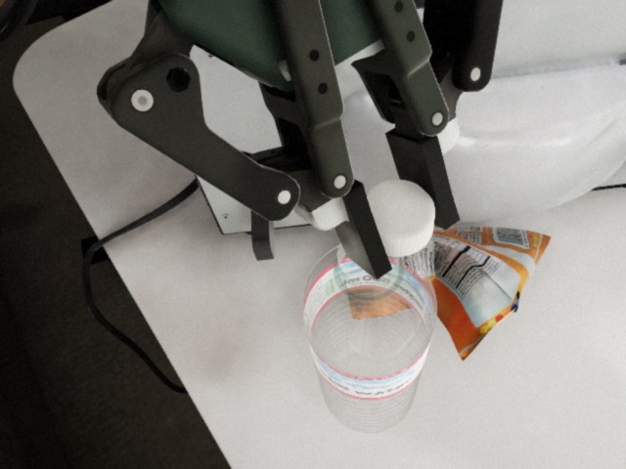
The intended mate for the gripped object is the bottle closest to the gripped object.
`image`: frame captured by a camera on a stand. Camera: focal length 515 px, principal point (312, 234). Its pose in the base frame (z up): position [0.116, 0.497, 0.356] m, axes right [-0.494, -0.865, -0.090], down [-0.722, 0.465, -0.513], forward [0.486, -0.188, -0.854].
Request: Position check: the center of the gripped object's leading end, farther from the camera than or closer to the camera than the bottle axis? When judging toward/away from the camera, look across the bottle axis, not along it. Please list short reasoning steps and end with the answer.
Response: Bottom at (396, 224), bottle at (368, 267)
Gap along the axis ≈ 17.9 mm
Pushed straight on, it lands at (393, 247)
Its miss has a component of 21.2 px farther from the camera
Scale that way ≈ 2.18 px/mm
Offset = 21.2 / 2.18 = 9.7 mm
=> farther
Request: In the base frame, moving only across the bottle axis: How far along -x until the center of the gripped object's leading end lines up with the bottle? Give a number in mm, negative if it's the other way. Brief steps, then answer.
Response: Move right ≈ -9.9 mm, along [-0.59, -0.81, 0.00]
Move farther from the camera ≈ -9.7 mm, along [0.81, -0.59, 0.00]
x: -9.9 × -0.59 + -9.7 × 0.81 = -2.0 mm
=> +2.0
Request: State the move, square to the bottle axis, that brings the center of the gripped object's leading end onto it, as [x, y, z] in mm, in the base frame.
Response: [-2.1, 13.7, 0.0]
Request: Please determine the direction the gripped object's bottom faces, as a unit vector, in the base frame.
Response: [-0.01, -0.01, -1.00]
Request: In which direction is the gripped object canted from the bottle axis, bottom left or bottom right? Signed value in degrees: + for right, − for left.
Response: +1
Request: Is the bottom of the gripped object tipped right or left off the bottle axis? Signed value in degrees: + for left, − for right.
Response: -1
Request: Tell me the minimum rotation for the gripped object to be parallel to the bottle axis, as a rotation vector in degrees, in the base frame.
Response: [1, 0, 0]
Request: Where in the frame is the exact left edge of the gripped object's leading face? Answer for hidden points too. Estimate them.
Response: (359, 223)
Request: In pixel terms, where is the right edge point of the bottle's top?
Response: (404, 269)
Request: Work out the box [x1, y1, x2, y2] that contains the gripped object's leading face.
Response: [359, 194, 433, 256]
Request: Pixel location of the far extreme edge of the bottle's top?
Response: (370, 237)
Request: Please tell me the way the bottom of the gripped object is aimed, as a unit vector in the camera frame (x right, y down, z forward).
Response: [0.10, 0.51, 0.85]
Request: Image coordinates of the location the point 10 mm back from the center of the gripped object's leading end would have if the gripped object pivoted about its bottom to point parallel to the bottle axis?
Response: (397, 209)
